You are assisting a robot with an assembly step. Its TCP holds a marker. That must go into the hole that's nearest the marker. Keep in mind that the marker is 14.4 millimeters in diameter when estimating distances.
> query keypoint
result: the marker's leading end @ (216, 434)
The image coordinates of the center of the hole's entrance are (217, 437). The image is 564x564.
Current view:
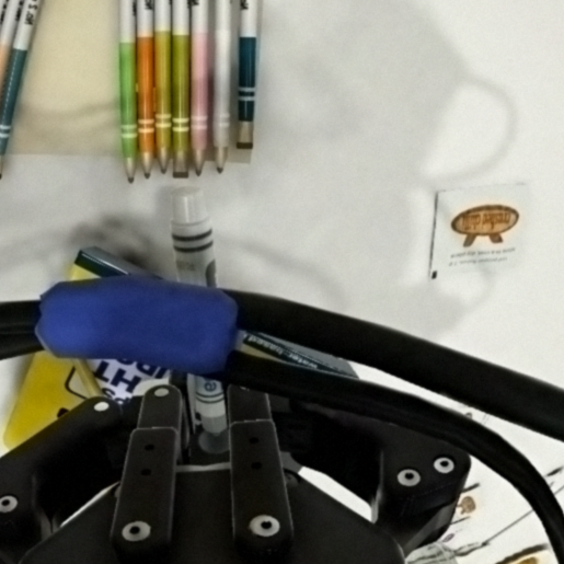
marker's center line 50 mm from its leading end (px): (205, 347)
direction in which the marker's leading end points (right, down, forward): [0.12, 0.92, 0.38]
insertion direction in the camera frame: [0.26, 0.89, 0.38]
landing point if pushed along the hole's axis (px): (217, 436)
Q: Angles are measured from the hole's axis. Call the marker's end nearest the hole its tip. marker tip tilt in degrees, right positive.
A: -8
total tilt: 8 degrees
